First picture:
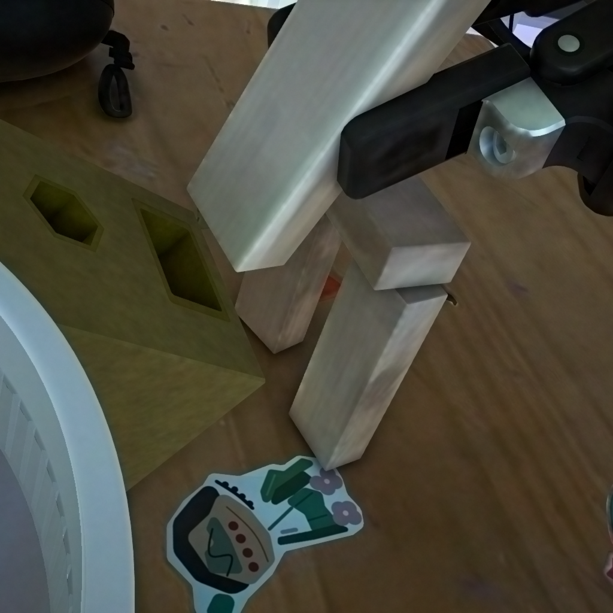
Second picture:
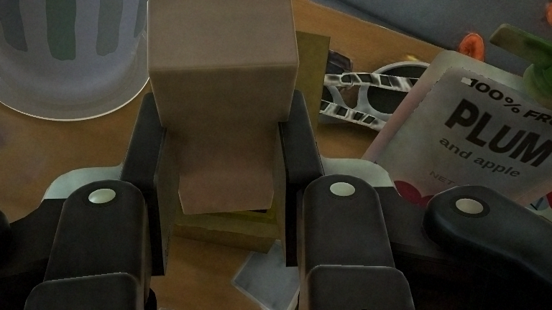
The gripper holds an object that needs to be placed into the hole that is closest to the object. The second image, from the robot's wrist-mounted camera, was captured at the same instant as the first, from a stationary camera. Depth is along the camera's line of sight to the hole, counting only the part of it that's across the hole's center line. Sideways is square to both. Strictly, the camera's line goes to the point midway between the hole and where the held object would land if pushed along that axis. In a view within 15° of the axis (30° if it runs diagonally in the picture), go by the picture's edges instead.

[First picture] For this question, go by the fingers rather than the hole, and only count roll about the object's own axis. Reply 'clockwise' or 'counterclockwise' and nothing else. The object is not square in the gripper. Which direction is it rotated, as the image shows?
counterclockwise
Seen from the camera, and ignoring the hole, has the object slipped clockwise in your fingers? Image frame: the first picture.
No
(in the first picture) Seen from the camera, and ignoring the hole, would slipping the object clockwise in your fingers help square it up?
Yes
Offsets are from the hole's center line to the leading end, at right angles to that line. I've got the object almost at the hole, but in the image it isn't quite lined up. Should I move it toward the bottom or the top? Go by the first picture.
top
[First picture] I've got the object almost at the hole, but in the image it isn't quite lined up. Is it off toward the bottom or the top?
bottom
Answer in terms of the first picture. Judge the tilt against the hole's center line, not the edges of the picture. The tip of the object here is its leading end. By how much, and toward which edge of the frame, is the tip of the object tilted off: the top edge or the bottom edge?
11° toward the bottom edge
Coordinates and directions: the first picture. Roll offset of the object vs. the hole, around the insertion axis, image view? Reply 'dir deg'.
ccw 12
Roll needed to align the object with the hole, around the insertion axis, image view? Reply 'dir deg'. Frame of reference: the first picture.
cw 12
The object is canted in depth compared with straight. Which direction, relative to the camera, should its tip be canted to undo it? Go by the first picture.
Toward the camera
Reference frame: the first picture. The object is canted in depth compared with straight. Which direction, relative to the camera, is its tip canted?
Away from the camera
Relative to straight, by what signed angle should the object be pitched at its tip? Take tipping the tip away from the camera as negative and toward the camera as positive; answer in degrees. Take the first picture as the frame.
+18°
